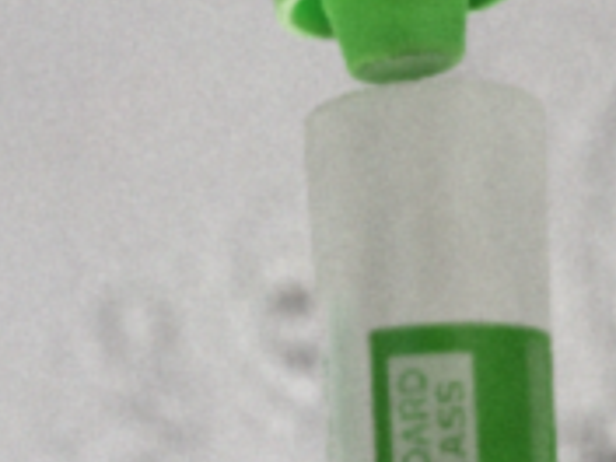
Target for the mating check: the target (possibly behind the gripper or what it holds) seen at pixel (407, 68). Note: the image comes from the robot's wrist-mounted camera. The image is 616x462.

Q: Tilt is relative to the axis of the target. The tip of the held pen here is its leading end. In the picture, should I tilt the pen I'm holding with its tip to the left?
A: Yes
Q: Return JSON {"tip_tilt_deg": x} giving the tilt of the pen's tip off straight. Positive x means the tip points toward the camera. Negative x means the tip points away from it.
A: {"tip_tilt_deg": -2}
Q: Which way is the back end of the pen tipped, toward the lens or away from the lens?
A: Toward the lens
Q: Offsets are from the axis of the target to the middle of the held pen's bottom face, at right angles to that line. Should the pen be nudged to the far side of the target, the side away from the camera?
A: No
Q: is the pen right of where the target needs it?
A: yes
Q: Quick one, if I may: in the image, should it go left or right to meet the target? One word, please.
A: left
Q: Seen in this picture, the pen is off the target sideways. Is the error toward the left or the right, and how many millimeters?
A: Toward the right, 0.7 mm
